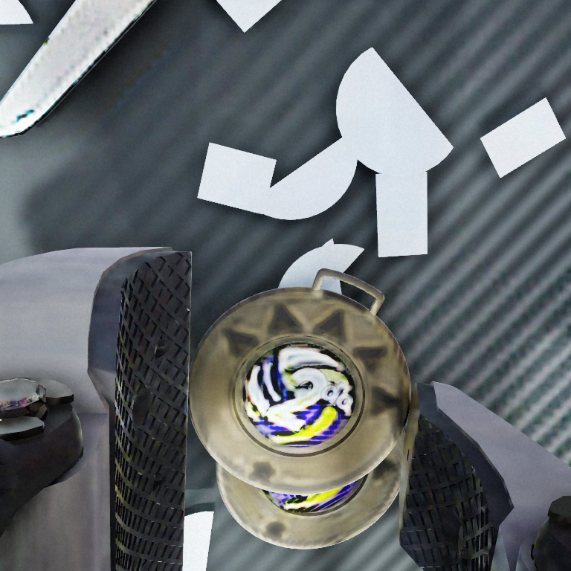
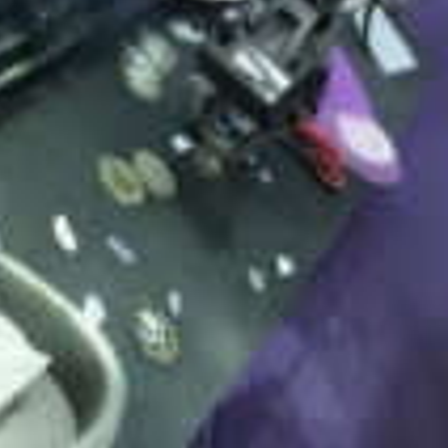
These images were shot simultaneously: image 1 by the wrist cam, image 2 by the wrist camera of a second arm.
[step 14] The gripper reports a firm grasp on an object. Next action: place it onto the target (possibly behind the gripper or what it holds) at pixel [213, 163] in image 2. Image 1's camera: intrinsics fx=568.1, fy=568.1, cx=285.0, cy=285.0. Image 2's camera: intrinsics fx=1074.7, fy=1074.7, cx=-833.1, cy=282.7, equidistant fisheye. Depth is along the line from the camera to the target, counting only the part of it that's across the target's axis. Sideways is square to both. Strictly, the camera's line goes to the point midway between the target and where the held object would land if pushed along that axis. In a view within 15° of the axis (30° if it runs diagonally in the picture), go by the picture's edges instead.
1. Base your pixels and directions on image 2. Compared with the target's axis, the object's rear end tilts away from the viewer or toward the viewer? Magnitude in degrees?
Toward, 1.1 deg
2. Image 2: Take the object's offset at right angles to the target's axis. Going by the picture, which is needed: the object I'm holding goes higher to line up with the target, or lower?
lower
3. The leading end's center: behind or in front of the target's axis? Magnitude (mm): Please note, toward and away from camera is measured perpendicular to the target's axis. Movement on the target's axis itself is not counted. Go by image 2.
Behind, 18.7 mm
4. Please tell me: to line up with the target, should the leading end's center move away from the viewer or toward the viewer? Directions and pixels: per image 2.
Toward
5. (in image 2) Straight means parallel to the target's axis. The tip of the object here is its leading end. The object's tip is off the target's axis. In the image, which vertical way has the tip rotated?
Down
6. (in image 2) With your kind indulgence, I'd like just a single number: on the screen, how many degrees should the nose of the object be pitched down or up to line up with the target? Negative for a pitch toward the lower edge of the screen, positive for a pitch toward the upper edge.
+8.5°
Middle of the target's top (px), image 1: (318, 457)
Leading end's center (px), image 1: (302, 383)
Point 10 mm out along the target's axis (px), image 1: (329, 486)
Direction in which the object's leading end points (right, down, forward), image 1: [0.02, -0.25, 0.97]
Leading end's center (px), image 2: (223, 144)
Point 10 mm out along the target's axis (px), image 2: (221, 154)
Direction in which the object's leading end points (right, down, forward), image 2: [0.13, 0.65, 0.75]
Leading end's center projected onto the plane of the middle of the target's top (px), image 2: (217, 151)
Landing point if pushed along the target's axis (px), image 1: (296, 367)
